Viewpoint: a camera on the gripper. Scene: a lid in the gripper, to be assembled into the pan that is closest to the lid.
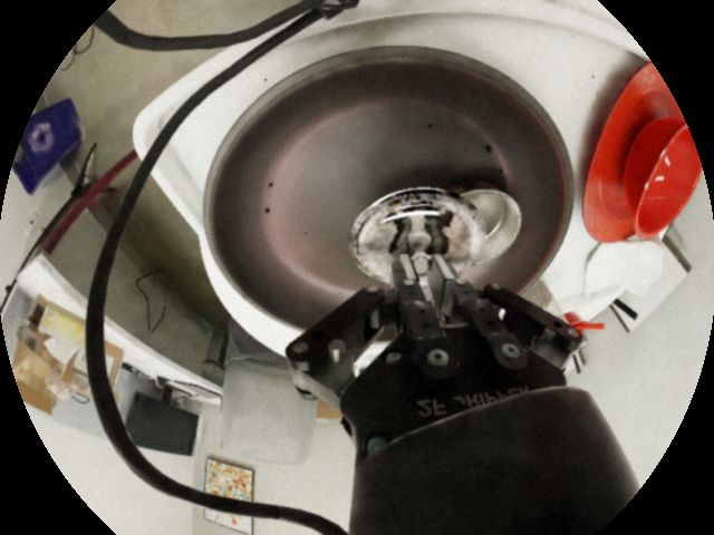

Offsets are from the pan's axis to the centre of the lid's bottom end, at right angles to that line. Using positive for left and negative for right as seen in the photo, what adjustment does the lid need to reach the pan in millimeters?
+16.5 mm
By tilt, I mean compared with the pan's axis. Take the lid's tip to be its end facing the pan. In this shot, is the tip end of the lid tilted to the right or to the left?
It's tilted to the right.
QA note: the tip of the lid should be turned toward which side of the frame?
Left
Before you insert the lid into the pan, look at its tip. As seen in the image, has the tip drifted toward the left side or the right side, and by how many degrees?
The right side, 4 degrees
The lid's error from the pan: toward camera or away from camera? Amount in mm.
Toward camera, 28.1 mm.
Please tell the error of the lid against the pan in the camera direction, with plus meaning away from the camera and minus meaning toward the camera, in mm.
-28.1 mm
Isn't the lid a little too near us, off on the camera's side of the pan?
Yes
